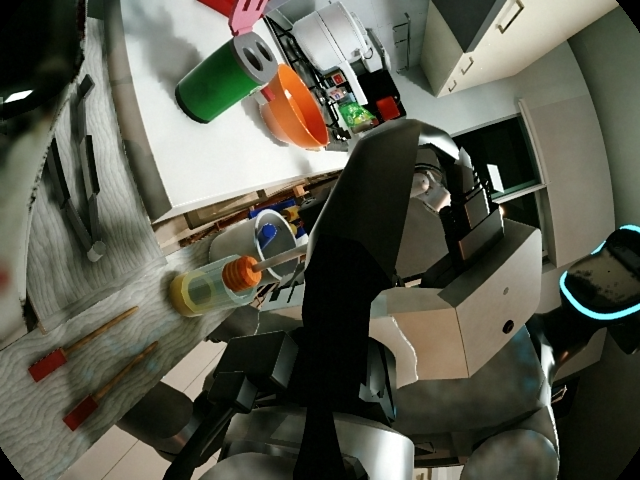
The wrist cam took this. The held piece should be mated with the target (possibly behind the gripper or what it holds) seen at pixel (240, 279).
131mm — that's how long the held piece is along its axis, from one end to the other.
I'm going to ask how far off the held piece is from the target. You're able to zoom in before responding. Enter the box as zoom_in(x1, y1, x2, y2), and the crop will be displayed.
zoom_in(150, 200, 330, 380)
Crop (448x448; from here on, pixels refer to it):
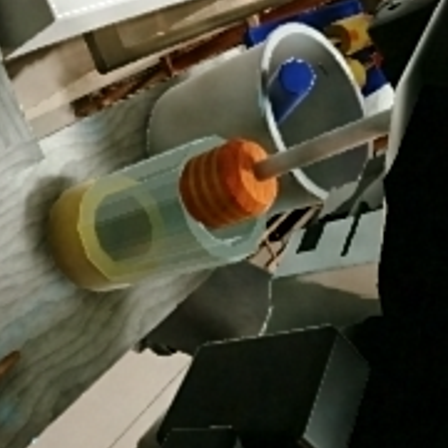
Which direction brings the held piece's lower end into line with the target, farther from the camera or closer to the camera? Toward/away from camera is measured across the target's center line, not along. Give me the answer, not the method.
Farther
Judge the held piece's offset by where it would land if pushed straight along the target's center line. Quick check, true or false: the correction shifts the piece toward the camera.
False
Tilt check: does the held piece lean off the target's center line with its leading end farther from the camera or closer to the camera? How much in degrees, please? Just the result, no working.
Closer, 7 degrees
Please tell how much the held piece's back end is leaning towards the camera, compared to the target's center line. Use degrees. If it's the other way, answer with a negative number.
-7
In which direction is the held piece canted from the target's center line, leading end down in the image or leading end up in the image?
Down
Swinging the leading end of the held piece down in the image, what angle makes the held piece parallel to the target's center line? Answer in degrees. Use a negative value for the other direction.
-3
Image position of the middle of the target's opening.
(225, 197)
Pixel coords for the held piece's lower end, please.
(199, 195)
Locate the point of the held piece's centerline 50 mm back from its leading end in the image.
(319, 148)
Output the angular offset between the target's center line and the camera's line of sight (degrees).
48 degrees
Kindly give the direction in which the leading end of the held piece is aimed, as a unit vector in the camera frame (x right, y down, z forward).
[-0.89, 0.36, 0.28]
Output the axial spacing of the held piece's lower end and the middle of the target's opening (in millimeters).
2 mm
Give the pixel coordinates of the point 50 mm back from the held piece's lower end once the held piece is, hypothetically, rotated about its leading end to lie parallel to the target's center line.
(313, 159)
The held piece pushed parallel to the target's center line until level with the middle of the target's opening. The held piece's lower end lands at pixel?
(196, 196)
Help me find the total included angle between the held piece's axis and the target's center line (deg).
7 degrees
